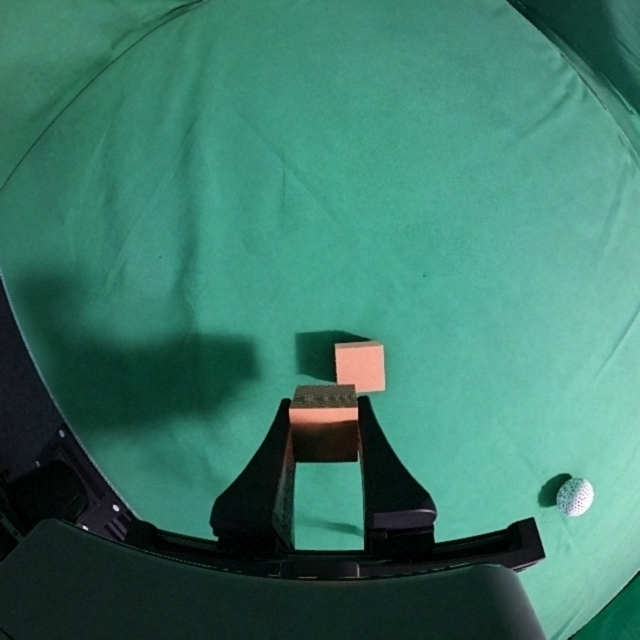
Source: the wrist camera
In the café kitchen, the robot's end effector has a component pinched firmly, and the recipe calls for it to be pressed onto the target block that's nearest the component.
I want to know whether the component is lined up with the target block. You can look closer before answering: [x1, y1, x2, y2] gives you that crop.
[210, 280, 410, 480]
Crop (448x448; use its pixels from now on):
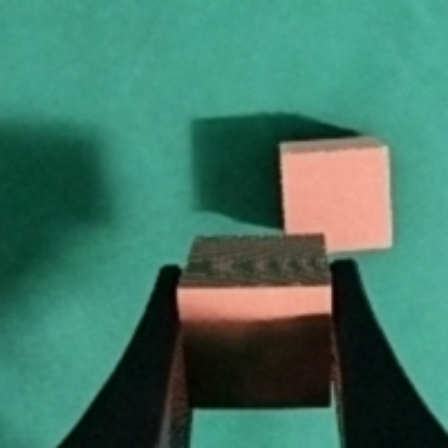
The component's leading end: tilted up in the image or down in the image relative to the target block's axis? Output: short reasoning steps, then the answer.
Leading end at x=261, y=290
20 mm back along its center line: x=258, y=329
If it were straight, that would be at x=260, y=319
The difference has a component of 10.5 px down in the image
At about 4.26 px/mm, that's 10.5 / 4.26 = 2.5 mm
Its rear end leans asin(2.5 / 20) = 7° that way, so its leading end points up in the image
Answer: up
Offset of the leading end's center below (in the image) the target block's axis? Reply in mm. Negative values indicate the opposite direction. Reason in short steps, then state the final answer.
Leading end at x=261, y=290, target block at x=337, y=201
Gap along the axis ≈ 33.1 mm
Pushed straight on, it lands at x=263, y=254
Its miss has a component of 53.0 px down in the image
Scale that way ≈ 3.39 px/mm
Offset = 53.0 / 3.39 = 15.6 mm
Answer: +15.6
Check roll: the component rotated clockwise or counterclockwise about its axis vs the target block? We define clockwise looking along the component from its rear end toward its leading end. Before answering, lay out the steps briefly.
Across its leading end, its midline runs from x=198, y=291 to x=325, y=289
Matched to the target block, that would run from x=199, y=293 to x=325, y=287
So it's rolled about 2° clockwise
Answer: clockwise
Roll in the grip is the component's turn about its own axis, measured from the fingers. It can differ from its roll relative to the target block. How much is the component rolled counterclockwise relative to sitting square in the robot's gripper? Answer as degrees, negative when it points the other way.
-1
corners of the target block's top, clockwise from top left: x=279, y=153, x=388, y=145, x=392, y=247, x=286, y=255
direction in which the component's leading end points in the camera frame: [0.06, -0.16, 0.99]
